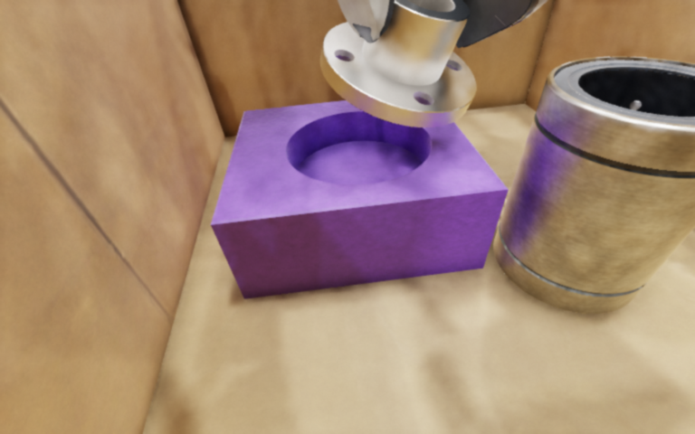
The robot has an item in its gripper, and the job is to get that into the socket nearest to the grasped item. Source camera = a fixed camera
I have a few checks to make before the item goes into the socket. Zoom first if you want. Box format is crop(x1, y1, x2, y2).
crop(220, 0, 600, 380)
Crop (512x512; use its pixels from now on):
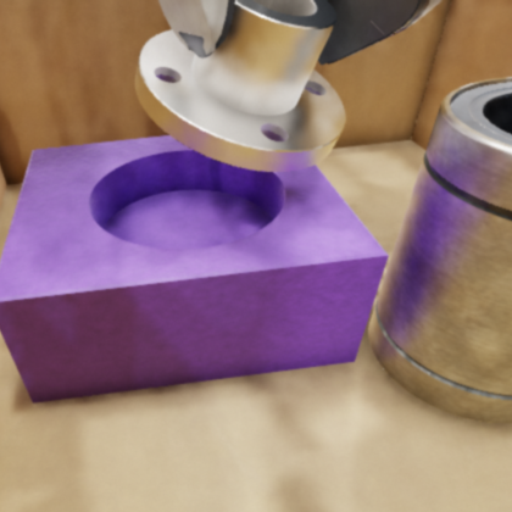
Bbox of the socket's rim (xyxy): [88, 150, 285, 248]

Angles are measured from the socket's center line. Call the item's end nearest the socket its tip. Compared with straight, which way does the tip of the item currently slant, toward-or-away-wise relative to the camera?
Away from the camera

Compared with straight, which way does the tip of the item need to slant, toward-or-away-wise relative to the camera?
Toward the camera
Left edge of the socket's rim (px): (90, 194)
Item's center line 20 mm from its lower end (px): (266, 24)

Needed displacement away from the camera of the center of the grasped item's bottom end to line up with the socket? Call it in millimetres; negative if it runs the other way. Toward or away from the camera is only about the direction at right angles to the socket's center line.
+0.2
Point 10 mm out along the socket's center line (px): (184, 161)
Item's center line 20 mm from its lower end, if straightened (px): (240, 16)
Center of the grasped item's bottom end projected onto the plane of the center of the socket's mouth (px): (234, 190)

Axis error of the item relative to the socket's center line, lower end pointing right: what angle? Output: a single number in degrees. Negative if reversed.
-17

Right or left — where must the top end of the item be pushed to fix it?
It must be pushed to the left.
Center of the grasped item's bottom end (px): (237, 103)
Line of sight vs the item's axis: 62 degrees
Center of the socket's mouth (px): (185, 191)
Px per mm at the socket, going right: 3.3
